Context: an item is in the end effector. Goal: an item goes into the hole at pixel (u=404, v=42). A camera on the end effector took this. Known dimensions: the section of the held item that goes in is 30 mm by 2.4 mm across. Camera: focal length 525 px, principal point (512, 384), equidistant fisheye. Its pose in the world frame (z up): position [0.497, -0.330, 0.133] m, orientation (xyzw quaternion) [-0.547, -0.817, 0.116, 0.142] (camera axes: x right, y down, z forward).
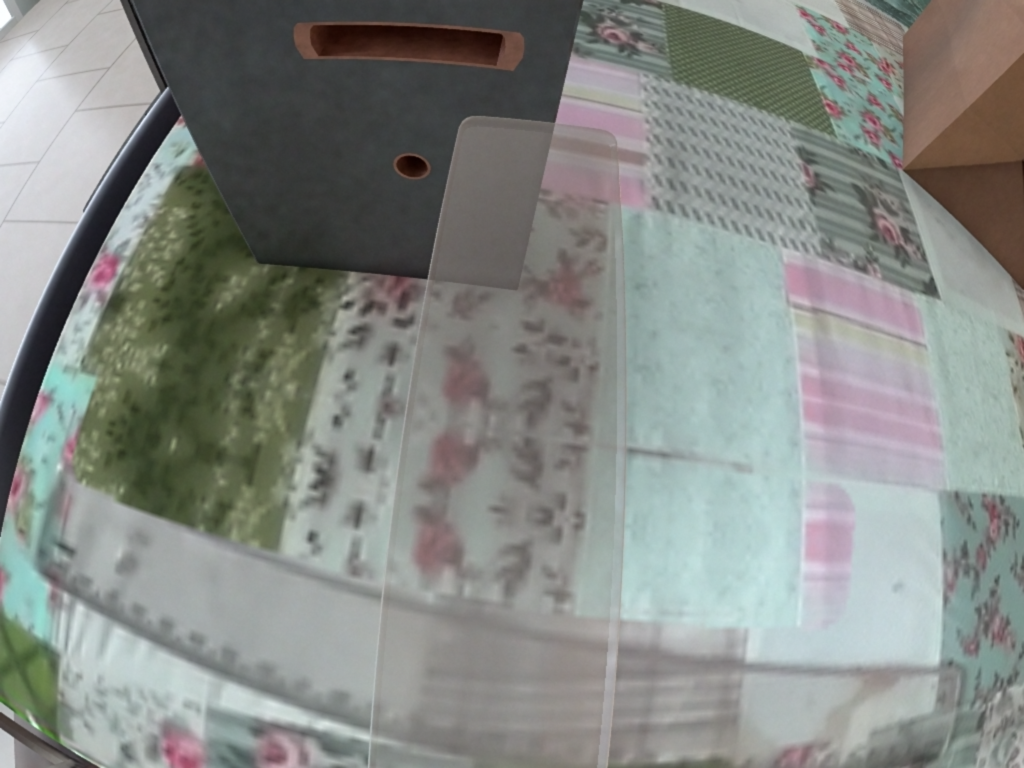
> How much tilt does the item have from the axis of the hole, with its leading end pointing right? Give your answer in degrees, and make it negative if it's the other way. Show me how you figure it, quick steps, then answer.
Leading end at (539, 124)
50 mm back along its center line: (521, 366)
If it were straight, that would be at (515, 364)
The difference has a component of 6.7 px right
At about 6.99 px/mm, that's 6.7 / 6.99 = 1.0 mm
Its back end leans asin(1.0 / 50) = 1° that way, so its leading end points left
Answer: -1
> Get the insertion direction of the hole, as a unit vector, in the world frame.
[-0.96, -0.27, 0.00]
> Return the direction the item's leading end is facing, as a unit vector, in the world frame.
[-0.96, -0.29, 0.01]
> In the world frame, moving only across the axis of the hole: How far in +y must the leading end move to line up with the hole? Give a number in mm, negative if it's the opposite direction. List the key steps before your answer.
Move right ≈ -27.2 mm, along [-0.27, 0.95, -0.13]
Move away from the camera ≈ -12.2 mm, along [0.04, -0.13, -0.99]
y: -27.2 × 0.95 + -12.2 × -0.13 = -24.3 mm
Answer: -24.3
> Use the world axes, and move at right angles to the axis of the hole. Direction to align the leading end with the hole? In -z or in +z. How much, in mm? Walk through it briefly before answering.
Move right ≈ -27.2 mm, along [-0.27, 0.95, -0.13]
Move away from the camera ≈ -12.2 mm, along [0.04, -0.13, -0.99]
z: -27.2 × -0.13 + -12.2 × -0.99 = 15.6 mm
Answer: 15.6 mm +z
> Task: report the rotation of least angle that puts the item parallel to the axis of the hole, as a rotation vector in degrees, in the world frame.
[0, -1, -1]
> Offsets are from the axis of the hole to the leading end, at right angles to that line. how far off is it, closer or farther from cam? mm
farther, 12.2 mm
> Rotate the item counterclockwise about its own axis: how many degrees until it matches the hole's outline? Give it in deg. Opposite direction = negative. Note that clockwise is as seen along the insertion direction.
-3
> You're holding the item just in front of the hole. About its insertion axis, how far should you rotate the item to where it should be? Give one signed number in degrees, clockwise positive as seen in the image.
+3°
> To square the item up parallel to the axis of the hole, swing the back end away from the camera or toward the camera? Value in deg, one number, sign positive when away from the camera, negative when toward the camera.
-1
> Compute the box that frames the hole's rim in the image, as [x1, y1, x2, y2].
[310, 24, 505, 64]
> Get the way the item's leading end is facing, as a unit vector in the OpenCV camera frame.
[0.08, -0.94, 0.34]
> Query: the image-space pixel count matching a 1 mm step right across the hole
5.7
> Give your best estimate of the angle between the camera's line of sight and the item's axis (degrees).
41
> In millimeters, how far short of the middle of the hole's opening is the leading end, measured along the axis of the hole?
0.4 mm
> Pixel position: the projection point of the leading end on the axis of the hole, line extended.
(403, 43)
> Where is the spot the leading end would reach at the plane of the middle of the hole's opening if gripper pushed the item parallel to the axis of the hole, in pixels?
(539, 122)
